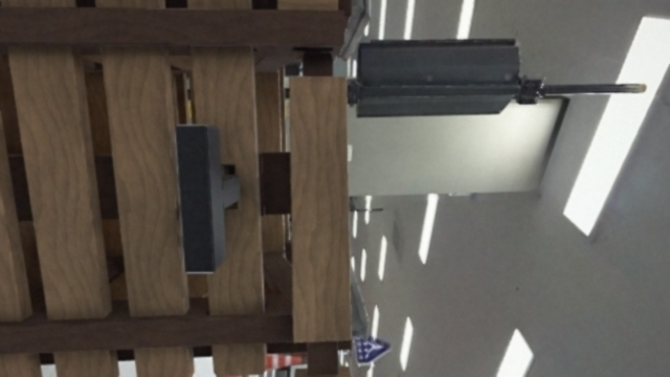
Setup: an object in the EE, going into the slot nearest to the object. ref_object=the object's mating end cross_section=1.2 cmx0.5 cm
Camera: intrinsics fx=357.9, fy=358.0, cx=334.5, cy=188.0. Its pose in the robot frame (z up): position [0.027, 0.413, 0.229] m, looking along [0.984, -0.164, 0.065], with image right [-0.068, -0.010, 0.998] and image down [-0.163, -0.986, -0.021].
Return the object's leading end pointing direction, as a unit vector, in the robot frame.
[0.19, 0.98, 0.00]

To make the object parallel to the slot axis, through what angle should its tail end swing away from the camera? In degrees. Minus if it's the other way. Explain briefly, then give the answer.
If it were straight, the object would be seen about 79° from end-on
It's seen about 68° from end-on
Its tail end leans 79 - 68 = 11° closer to the camera, so its leading end points farther from the camera
=> 11

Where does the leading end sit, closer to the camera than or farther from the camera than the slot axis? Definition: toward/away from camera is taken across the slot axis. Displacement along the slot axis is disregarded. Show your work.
Leading end at (317, 54), slot at (312, 49)
Gap along the axis ≈ 0.7 mm
Pushed straight in, it lands at (317, 52)
Its miss has a component of 3.0 px farther from the camera
Scale that way ≈ 0.55 px/mm
Offset = 3.0 / 0.55 = 5.5 mm
=> Farther

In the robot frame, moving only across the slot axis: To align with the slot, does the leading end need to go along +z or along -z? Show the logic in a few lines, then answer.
Move right ≈ -2.0 mm, along [-0.02, 0.00, 1.00]
Move farther from the camera ≈ -5.4 mm, along [1.00, 0.00, 0.02]
z: -2.0 × 1.0 + -5.4 × 0.02 = -2.1 mm
=> -z

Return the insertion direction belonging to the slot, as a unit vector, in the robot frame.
[0.00, 1.00, 0.00]

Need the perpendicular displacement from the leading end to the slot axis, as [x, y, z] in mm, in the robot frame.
[-5.4, 0.0, -2.1]

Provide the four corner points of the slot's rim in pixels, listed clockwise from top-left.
(292, 47), (331, 47), (330, 51), (293, 50)

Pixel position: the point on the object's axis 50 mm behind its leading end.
(319, 180)

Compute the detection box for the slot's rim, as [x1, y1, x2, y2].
[292, 47, 331, 51]

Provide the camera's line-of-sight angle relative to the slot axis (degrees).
78°
